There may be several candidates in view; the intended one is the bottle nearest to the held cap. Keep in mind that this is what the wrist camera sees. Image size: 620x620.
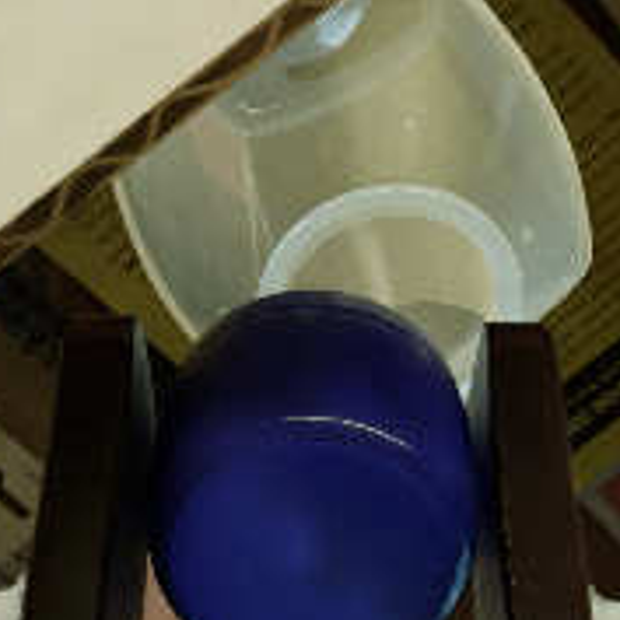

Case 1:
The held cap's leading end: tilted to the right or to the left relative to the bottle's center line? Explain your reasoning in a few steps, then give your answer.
Leading end at (314, 412)
20 mm back along its center line: (312, 544)
If it were straight, that would be at (337, 542)
The difference has a component of 24.6 px to the left
At about 11.26 px/mm, that's 24.6 / 11.26 = 2.2 mm
Its rear end leans asin(2.2 / 20) = 6° that way, so its leading end points to the right
So: right
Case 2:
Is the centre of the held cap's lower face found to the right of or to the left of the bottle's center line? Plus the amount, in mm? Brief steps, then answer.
Leading end at (314, 412), bottle at (417, 395)
Gap along the axis ≈ 5.9 mm
Pushed straight on, it lands at (308, 380)
Its miss has a component of 102.3 px to the left
Scale that way ≈ 9.2 px/mm
Offset = 102.3 / 9.2 = 11.1 mm
So: left, 11.1 mm
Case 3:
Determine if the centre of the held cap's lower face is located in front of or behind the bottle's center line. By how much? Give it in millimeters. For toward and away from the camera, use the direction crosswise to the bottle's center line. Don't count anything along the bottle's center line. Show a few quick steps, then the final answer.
Leading end at (314, 412), bottle at (417, 395)
Gap along the axis ≈ 5.9 mm
Pushed straight on, it lands at (308, 380)
Its miss has a component of 40.7 px toward the viewer
Scale that way ≈ 7.83 px/mm
Offset = 40.7 / 7.83 = 5.2 mm
So: in front, 5.2 mm
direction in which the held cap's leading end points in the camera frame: [0.01, -0.35, 0.94]
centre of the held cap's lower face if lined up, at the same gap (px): (427, 427)
